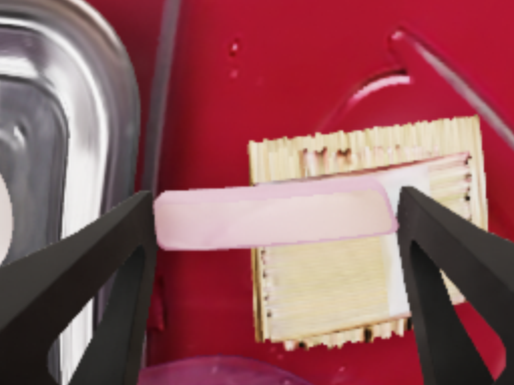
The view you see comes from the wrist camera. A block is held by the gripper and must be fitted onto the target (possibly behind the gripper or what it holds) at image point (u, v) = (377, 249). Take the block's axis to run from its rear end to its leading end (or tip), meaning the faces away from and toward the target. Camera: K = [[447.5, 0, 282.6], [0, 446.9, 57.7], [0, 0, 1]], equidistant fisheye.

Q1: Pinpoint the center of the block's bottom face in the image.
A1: (275, 210)
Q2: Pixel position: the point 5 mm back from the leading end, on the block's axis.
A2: (274, 216)
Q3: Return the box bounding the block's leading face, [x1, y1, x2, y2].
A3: [160, 175, 392, 239]
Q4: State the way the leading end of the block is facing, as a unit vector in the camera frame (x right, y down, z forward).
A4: [0.01, 0.01, 1.00]
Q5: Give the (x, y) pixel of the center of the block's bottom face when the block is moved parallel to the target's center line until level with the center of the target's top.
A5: (271, 205)
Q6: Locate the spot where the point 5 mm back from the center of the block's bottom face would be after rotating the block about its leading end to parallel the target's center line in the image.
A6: (277, 213)
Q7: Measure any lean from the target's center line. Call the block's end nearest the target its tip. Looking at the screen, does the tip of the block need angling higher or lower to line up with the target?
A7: Lower
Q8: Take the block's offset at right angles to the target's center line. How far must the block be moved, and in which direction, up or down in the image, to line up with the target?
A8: 15 mm down
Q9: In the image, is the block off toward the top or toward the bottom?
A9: Top
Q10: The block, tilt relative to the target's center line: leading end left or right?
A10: right
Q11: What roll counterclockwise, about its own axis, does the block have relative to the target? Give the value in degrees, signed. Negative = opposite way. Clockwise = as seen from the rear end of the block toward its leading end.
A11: 1
